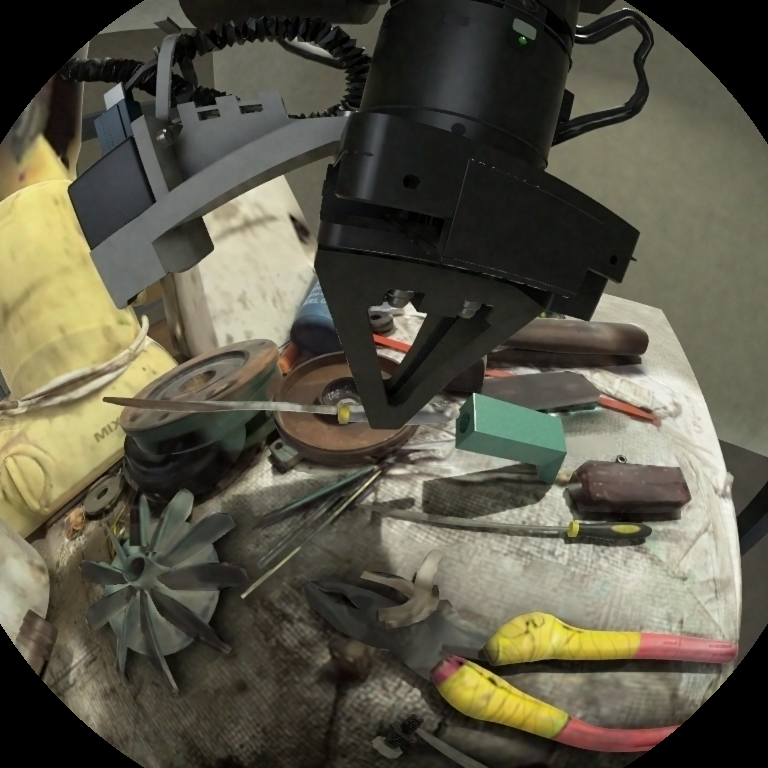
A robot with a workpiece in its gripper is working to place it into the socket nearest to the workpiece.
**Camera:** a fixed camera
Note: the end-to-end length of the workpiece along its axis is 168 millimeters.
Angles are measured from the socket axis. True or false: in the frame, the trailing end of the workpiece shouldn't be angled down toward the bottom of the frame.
True
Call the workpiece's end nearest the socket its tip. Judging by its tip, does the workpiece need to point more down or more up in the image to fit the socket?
down
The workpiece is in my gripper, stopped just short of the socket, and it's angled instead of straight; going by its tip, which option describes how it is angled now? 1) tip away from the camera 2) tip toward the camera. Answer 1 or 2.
1
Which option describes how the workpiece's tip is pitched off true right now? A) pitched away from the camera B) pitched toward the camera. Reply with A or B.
A
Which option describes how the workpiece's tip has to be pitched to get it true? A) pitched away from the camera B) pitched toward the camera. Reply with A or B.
B
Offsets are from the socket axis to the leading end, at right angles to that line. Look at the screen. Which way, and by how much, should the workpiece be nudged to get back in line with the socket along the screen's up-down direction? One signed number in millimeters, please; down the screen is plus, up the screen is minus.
+3.4 mm
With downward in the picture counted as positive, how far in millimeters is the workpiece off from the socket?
-3.4 mm
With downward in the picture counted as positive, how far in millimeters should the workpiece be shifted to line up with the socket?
+3.4 mm
